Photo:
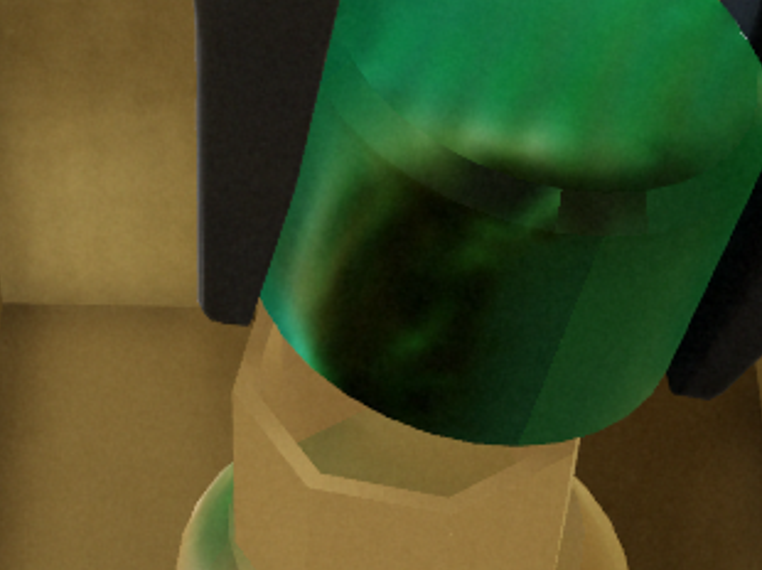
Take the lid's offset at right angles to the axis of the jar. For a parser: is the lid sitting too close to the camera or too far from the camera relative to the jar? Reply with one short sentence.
It is too far from the camera.
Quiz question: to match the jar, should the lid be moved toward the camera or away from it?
Toward it
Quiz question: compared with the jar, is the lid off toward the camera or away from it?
Away from it
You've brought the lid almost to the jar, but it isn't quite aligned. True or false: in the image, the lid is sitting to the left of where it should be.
False
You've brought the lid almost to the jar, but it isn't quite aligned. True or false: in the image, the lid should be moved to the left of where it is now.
True
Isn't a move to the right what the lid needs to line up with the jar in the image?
No
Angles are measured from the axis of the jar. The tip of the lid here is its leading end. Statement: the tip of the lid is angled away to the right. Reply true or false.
false
